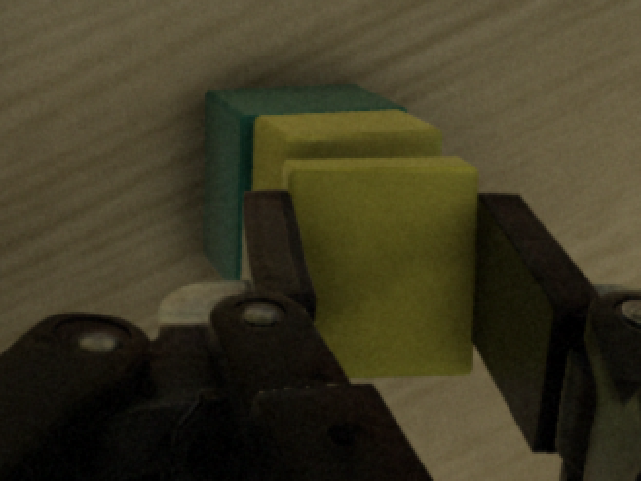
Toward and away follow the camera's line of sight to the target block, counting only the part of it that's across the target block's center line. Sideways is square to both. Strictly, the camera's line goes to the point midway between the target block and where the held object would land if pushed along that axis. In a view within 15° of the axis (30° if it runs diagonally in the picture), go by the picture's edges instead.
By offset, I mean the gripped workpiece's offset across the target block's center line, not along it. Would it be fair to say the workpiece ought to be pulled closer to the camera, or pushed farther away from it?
pushed
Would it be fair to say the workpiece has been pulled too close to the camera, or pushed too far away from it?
pulled
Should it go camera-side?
No.
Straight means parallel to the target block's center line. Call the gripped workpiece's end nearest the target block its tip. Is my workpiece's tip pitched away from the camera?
Yes.
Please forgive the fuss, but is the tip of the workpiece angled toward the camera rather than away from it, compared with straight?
No
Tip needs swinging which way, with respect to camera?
Toward the camera.
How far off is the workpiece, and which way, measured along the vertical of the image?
2.9 mm toward the bottom
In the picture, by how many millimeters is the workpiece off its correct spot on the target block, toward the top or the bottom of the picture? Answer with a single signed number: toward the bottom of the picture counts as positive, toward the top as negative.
+2.9 mm
